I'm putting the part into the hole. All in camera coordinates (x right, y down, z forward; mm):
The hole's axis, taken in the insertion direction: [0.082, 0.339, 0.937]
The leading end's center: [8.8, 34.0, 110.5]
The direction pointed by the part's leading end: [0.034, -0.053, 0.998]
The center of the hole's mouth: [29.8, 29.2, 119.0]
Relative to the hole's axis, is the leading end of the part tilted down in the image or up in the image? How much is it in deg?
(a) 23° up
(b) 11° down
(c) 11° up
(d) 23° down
a
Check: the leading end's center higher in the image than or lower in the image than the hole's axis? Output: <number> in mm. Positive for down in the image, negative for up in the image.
7.4
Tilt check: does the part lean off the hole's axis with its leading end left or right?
Left
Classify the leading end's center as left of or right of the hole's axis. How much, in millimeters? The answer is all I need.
20.3 mm left
